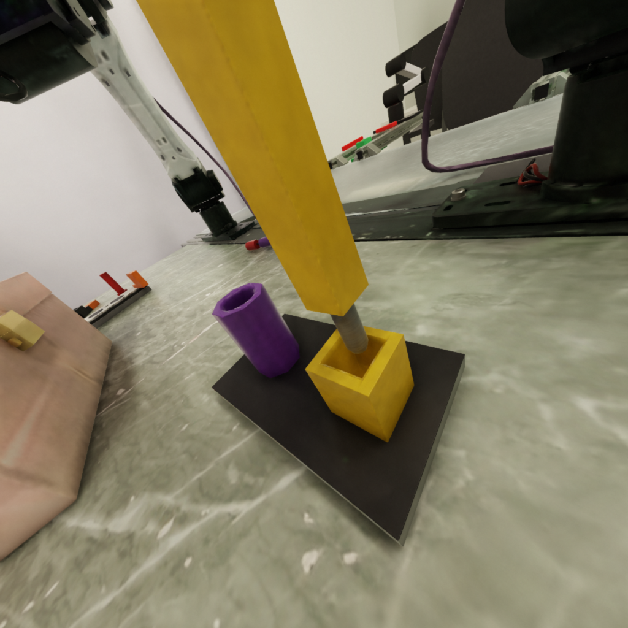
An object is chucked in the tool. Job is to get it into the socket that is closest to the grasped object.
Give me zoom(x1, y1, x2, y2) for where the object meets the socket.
zoom(270, 280, 410, 420)
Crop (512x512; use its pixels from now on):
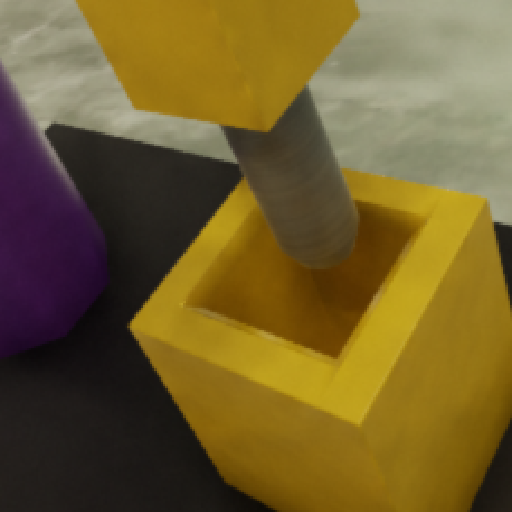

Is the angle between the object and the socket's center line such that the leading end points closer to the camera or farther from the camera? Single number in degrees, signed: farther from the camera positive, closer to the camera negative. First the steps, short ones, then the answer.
If it were straight, the object would be seen about 44° from end-on
It's seen about 45° from end-on
Its top leans 45 - 44 = 1° farther from the camera, so its leading end points closer to the camera
Answer: -1

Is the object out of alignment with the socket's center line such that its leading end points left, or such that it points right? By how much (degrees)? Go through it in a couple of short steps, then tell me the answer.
Leading end at (325, 247)
20 mm back along its center line: (254, 84)
If it were straight, that would be at (263, 83)
The difference has a component of 9.0 px left
At about 12.38 px/mm, that's 9.0 / 12.38 = 0.7 mm
Its top leans asin(0.7 / 20) = 2° that way, so its leading end points right
Answer: 2° right

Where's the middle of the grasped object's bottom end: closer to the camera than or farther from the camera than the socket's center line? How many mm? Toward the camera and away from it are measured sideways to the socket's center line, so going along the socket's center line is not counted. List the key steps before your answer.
Leading end at (325, 247), socket at (302, 262)
Gap along the axis ≈ 1.2 mm
Pushed straight in, it lands at (329, 256)
Its miss has a component of 3.4 px closer to the camera
Scale that way ≈ 7.76 px/mm
Offset = 3.4 / 7.76 = 0.4 mm
Answer: 0.4 mm closer

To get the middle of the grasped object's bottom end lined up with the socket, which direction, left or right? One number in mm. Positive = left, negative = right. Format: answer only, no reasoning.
2.6
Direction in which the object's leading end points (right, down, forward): [0.40, 0.74, 0.54]
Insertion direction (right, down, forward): [0.36, 0.75, 0.56]
